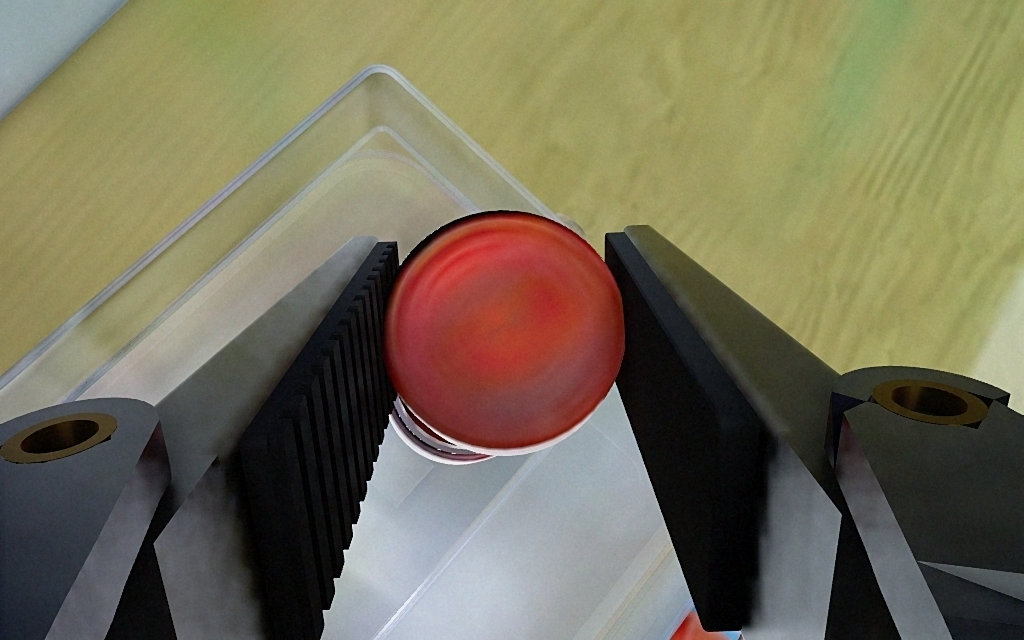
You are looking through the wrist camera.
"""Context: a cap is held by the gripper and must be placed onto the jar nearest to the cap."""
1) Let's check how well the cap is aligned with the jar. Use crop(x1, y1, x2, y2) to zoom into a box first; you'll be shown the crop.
crop(280, 160, 640, 520)
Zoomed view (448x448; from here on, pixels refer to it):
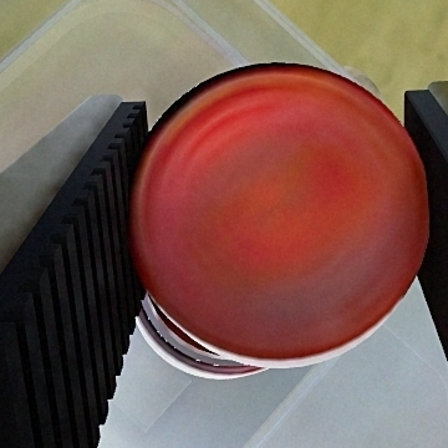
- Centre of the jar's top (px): (237, 262)
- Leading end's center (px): (279, 226)
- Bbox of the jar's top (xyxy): [142, 172, 328, 357]
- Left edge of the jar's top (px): (142, 260)
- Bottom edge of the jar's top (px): (235, 357)
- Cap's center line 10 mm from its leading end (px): (277, 207)
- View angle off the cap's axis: 12 degrees
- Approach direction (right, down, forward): [-0.15, 0.22, 0.96]
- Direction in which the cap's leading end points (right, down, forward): [0.01, 0.23, 0.97]
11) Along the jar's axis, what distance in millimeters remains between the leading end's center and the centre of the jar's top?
Unclear when looking along the axis: probably 19 to 33 mm. A look from the side would settle it.
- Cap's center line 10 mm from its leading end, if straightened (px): (292, 208)
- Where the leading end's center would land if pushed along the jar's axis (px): (253, 261)
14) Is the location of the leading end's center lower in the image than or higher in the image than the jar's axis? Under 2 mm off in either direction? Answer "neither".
neither
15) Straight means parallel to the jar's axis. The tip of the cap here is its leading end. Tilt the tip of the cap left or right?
Left
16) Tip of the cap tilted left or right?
Right
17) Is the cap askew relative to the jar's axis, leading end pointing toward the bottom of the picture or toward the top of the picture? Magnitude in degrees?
0 degrees
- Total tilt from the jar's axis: 10 degrees
